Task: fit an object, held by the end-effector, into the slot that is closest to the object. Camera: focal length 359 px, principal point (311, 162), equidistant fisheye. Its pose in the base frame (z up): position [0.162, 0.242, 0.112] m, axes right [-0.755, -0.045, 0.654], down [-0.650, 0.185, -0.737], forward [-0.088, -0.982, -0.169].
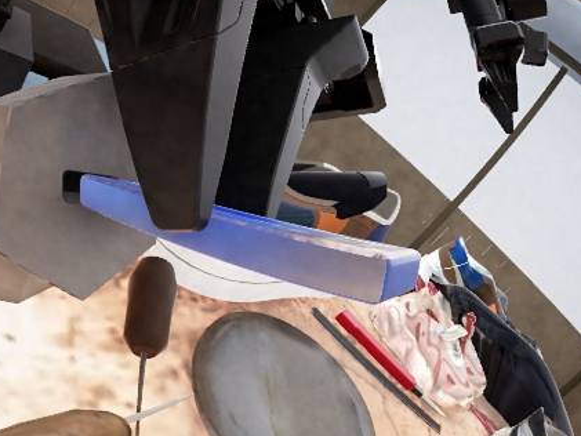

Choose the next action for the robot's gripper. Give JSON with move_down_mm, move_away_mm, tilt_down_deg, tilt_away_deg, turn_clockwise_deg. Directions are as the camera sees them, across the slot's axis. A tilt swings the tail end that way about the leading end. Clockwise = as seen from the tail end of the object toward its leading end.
{"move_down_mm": 0.5, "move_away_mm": -0.1, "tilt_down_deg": 0, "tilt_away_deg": -2, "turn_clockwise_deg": -2}

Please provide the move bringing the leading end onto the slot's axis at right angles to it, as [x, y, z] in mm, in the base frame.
[-0.2, 0.3, -0.4]

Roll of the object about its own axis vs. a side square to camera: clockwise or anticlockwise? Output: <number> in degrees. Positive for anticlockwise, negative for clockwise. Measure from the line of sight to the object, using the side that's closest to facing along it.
9

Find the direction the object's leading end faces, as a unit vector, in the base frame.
[0.76, -0.34, -0.56]

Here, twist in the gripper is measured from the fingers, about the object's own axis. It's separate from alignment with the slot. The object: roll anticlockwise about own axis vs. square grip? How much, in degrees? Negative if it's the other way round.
9

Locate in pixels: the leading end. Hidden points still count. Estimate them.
(106, 192)

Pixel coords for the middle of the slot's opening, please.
(92, 189)

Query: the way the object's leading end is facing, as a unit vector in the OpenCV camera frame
[-0.92, -0.14, 0.37]

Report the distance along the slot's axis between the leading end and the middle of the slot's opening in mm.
7.4 mm

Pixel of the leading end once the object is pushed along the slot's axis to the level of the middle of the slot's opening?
(93, 188)

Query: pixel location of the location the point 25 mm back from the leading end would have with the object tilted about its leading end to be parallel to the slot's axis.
(164, 211)
